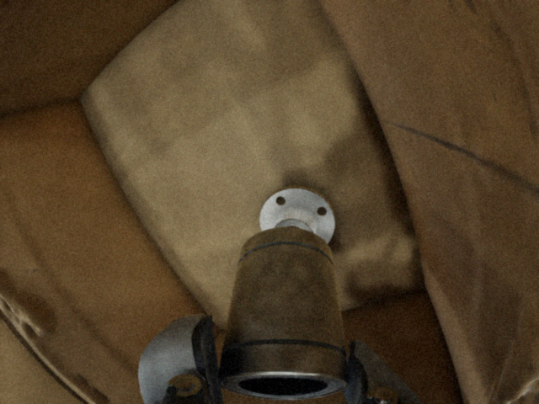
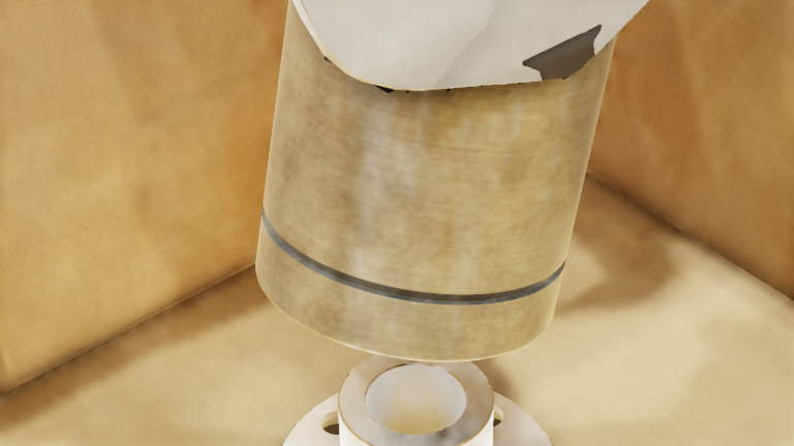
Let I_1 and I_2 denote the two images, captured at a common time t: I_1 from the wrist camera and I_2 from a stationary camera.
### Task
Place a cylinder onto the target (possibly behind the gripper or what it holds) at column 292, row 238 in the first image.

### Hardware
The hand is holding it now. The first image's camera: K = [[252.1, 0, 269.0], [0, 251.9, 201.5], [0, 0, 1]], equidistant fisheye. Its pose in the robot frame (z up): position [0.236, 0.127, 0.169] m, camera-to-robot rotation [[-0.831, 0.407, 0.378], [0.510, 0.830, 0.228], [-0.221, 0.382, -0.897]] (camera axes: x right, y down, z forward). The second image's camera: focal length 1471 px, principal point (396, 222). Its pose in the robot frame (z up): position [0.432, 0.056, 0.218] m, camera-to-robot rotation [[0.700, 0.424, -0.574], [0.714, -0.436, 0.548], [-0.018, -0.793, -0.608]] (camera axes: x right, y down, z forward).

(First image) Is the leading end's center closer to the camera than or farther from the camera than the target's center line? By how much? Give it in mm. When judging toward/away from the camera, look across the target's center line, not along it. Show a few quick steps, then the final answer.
The first image: leading end at (285, 261), target at (292, 238)
The second image: leading end at (404, 284), target at (416, 397)
Let g be the gap along the axis, d the offset away from the first image's camera, and s the offset to the right in the first image
s ≈ -0.2 mm
In the first image it looks 13.0 mm out along the axis: 0.53 g + 0.85 d = 13.0
In the second image it looks 19.2 mm out along the axis: 0.72 g + 0.03 d + 0.7 s = 19.2
Solving: g = 26.9 mm, d = -1.5 mm
So: Closer, 1.5 mm

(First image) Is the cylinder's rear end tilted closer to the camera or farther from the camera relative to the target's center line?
Farther

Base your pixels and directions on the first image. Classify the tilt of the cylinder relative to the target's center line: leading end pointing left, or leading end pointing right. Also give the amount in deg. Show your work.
Leading end at (285, 261)
50 mm back along its center line: (284, 346)
If it were straight, that would be at (264, 332)
The difference has a component of 24.4 px right
At about 2.42 px/mm, that's 24.4 / 2.42 = 10.1 mm
Its rear end leans asin(10.1 / 50) = 12° that way, so its leading end points left
So: Left, 12 degrees
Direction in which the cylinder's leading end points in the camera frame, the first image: [0.05, -0.58, 0.81]
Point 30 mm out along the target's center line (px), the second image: (414, 270)
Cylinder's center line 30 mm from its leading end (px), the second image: (433, 122)
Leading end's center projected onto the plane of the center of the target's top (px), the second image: (407, 399)
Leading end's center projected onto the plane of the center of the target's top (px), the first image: (292, 236)

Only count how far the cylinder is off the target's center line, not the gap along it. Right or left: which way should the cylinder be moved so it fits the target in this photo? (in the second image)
right

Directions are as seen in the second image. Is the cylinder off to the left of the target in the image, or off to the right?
It's off to the left.

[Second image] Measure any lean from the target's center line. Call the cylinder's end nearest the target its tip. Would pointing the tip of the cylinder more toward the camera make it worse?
Yes

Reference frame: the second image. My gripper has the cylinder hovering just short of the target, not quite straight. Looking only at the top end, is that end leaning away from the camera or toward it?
Away from the camera.
